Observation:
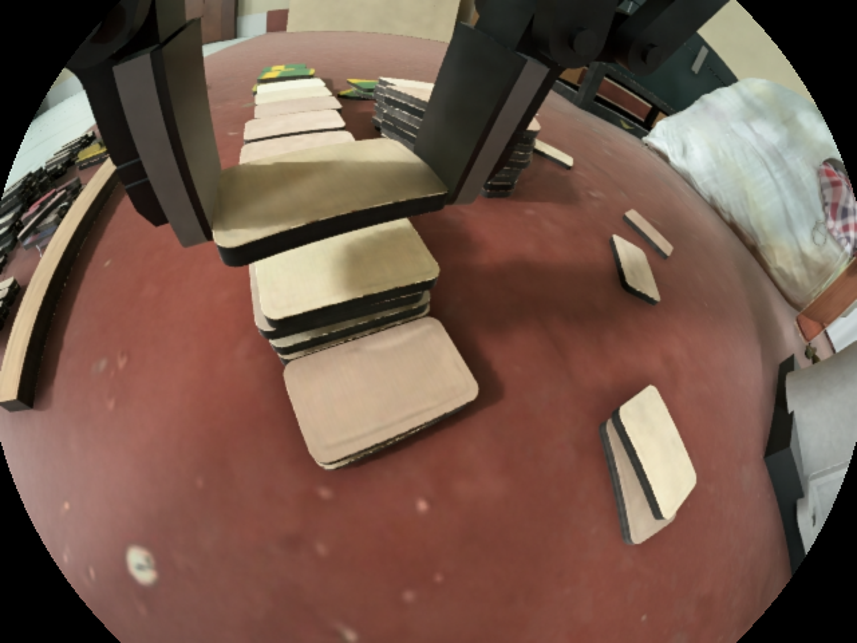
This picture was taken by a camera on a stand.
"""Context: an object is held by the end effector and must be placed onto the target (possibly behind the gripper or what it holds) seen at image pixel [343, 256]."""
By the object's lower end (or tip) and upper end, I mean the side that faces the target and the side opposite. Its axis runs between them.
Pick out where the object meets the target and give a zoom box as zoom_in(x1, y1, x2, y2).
zoom_in(140, 110, 490, 460)
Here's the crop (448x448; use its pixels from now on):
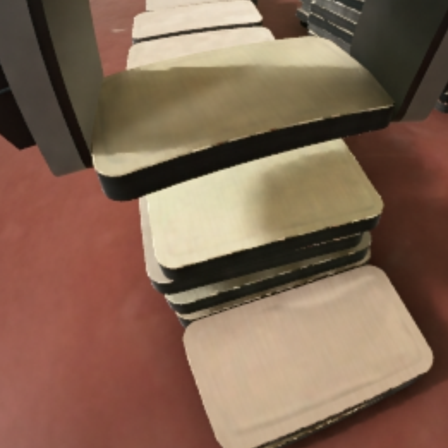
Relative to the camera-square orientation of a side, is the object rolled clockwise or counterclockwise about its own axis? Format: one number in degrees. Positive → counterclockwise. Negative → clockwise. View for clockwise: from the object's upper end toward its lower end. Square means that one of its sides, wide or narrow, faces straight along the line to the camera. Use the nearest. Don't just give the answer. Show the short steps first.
Across its lower end, its midline runs from (95, 149) to (355, 85)
Square to the camera, that would run from (99, 120) to (373, 108)
So it's rolled about 20° counterclockwise
=> 20
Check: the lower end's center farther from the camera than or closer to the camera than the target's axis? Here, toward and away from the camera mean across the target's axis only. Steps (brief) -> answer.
Lower end at (236, 107), target at (260, 187)
Gap along the axis ≈ 21.7 mm
Pushed straight on, it lands at (239, 197)
Its miss has a component of 8.5 px closer to the camera
Scale that way ≈ 3.43 px/mm
Offset = 8.5 / 3.43 = 2.5 mm
=> Closer
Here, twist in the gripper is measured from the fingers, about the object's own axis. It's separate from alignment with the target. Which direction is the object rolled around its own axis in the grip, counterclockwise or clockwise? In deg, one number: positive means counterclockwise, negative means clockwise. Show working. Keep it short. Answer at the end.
Across its lower end, its midline runs from (95, 149) to (355, 85)
Square in the fingers, that would run from (95, 133) to (366, 96)
So it's rolled about 10° counterclockwise
=> 10
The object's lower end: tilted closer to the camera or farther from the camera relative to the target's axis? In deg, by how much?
0 deg
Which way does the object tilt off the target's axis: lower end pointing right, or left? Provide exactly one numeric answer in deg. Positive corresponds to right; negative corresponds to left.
-1
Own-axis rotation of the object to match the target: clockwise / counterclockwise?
Clockwise
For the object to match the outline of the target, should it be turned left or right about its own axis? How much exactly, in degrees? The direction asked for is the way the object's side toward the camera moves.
8 deg left
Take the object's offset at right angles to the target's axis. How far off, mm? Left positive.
4.4 mm
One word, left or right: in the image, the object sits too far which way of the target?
left
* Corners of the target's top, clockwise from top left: (142, 169), (337, 130), (391, 213), (157, 274)
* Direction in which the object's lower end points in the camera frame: [-0.22, 0.56, 0.80]
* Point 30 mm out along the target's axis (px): (264, 56)
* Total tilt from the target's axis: 1 deg
